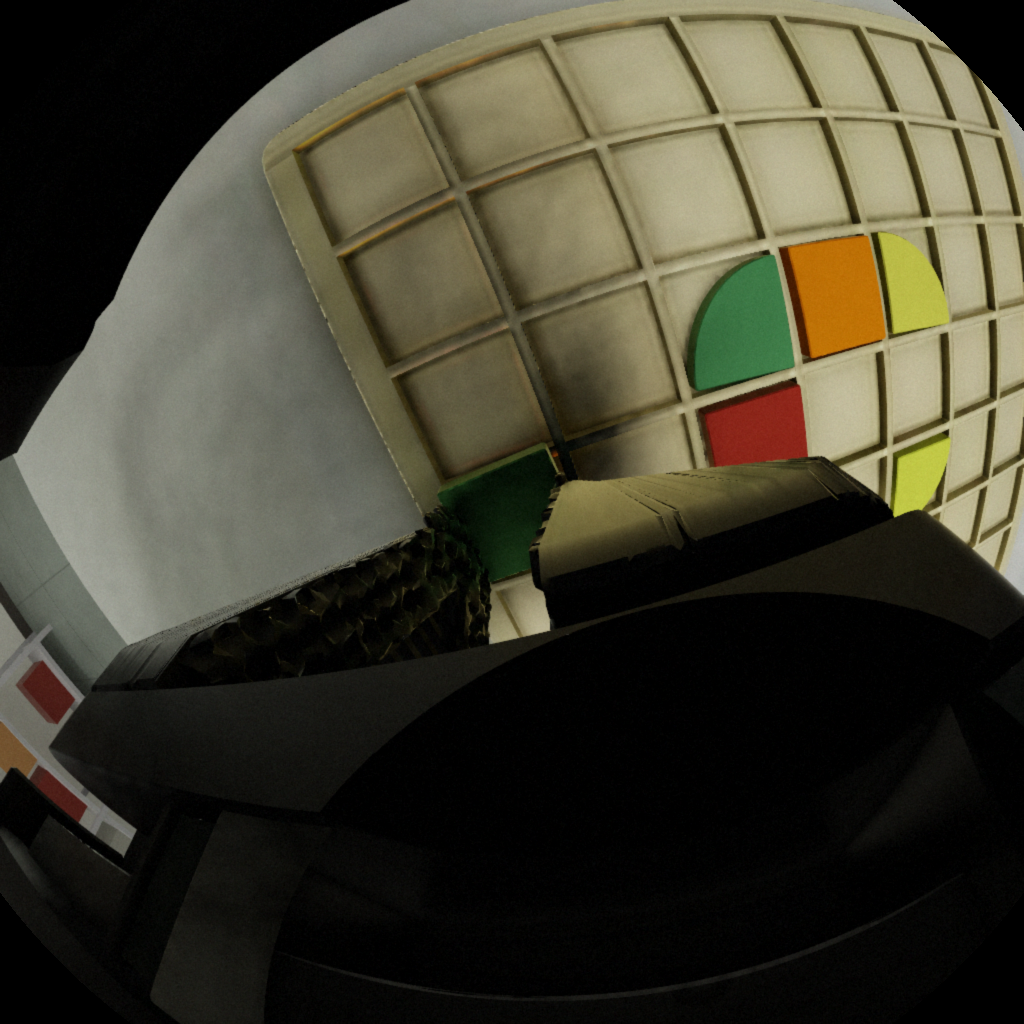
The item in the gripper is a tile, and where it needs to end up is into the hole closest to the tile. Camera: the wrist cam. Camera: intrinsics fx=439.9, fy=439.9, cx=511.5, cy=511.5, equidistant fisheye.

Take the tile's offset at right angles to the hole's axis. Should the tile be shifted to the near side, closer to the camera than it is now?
No
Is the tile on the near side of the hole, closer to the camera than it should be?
Yes
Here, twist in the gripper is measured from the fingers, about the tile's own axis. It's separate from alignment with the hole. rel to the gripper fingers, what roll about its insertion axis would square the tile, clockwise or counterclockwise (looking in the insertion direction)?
clockwise
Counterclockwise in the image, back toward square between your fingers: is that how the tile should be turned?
No
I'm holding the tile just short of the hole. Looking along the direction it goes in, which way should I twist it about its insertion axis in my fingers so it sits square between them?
Clockwise
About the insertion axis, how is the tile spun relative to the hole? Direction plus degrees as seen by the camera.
CCW 4°
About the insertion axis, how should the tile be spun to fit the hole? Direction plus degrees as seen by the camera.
CW 4°
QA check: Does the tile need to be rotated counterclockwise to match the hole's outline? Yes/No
No
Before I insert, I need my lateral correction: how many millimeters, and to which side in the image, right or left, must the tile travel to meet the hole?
2 mm, right
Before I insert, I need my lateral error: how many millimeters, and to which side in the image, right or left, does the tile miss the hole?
2 mm, left
